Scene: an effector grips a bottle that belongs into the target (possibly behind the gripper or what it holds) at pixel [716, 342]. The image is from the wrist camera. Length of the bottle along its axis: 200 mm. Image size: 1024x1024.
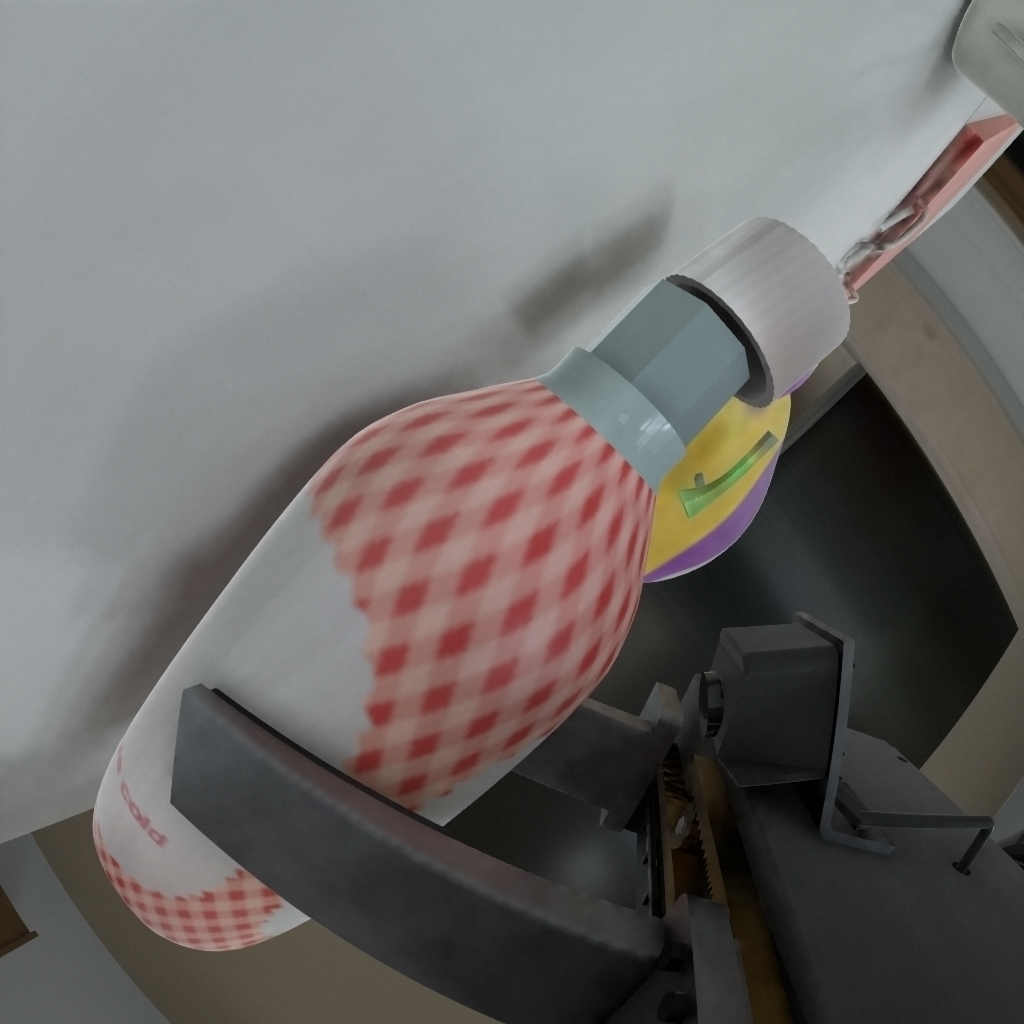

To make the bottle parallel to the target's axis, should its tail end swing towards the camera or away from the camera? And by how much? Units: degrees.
1.0 deg towards
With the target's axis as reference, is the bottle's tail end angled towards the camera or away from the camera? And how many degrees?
1.0 deg away
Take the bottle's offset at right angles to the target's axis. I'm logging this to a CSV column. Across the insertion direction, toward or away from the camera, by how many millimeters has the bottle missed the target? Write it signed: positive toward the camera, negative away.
2.6
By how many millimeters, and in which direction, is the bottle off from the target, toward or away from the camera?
2.6 mm toward the camera
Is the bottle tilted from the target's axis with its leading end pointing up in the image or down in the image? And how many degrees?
7.8 deg up
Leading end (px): [697, 330]
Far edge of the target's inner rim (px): [697, 355]
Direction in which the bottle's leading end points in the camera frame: [0.69, -0.71, -0.14]
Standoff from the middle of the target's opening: 2.5 mm
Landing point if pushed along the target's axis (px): [707, 322]
